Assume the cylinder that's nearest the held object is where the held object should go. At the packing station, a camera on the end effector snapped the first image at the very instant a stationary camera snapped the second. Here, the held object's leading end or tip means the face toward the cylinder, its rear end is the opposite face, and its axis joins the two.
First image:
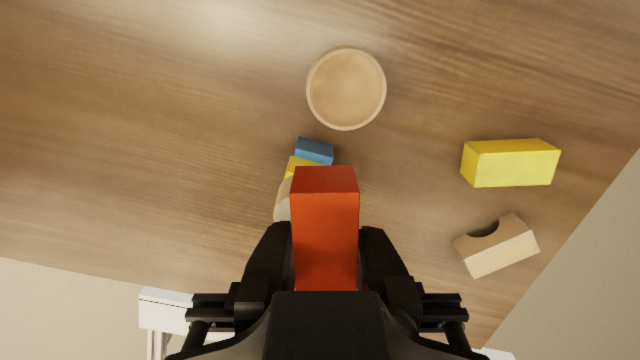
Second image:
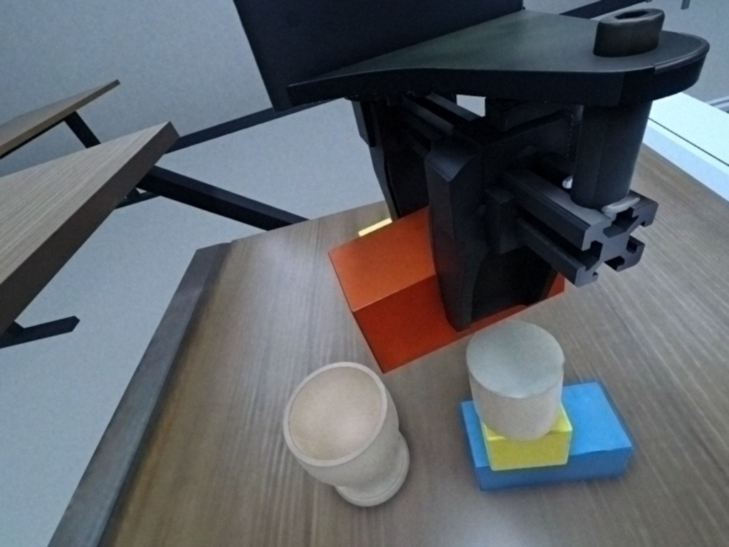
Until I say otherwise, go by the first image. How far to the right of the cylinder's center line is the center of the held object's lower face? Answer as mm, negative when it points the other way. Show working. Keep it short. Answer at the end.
Leading end at (325, 217), cylinder at (297, 217)
Gap along the axis ≈ 16.5 mm
Pushed straight on, it lands at (325, 202)
Its miss has a component of 26.5 px right
Scale that way ≈ 1.69 px/mm
Offset = 26.5 / 1.69 = 15.7 mm
=> +15.7
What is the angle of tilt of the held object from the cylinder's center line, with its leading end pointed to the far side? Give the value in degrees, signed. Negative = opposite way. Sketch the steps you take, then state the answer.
Leading end at (325, 217)
20 mm back along its center line: (325, 240)
If it were straight, that would be at (325, 241)
The difference has a component of 0.9 px to the near side
At about 1.7 px/mm, that's 0.9 / 1.7 = 0.5 mm
Its rear end leans asin(0.5 / 20) = 1° that way, so its leading end points to the far side
=> +1
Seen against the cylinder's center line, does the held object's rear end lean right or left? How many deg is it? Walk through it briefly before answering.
Leading end at (325, 217)
20 mm back along its center line: (325, 240)
If it were straight, that would be at (325, 241)
The difference has a component of 0.2 px right
At about 2.11 px/mm, that's 0.2 / 2.11 = 0.1 mm
Its rear end leans asin(0.1 / 20) = 0° that way
=> 0°
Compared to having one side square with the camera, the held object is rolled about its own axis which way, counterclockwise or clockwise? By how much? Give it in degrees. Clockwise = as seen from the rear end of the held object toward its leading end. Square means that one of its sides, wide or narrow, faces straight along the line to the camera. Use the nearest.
1° clockwise
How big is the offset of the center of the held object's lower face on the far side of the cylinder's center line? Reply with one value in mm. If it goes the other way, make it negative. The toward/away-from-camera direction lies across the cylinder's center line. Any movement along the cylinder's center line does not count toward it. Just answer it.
-12.1
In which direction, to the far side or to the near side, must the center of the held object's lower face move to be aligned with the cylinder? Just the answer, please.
far side
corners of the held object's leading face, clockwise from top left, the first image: (294, 165), (354, 164), (351, 262), (300, 262)
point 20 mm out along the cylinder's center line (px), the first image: (294, 238)
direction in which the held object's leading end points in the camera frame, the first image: [0.00, -0.42, 0.91]
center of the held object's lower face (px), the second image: (452, 301)
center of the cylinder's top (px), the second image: (512, 355)
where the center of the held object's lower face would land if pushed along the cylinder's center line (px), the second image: (458, 332)
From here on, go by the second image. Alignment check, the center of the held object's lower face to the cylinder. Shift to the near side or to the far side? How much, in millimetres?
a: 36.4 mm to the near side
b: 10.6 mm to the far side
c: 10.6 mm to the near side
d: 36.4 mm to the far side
c
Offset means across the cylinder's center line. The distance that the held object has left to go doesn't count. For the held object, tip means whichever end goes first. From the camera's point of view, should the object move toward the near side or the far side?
Toward the near side.
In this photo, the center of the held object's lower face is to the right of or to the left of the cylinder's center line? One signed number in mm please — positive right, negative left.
-16.7
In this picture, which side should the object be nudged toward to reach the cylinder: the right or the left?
It should be nudged toward the right.
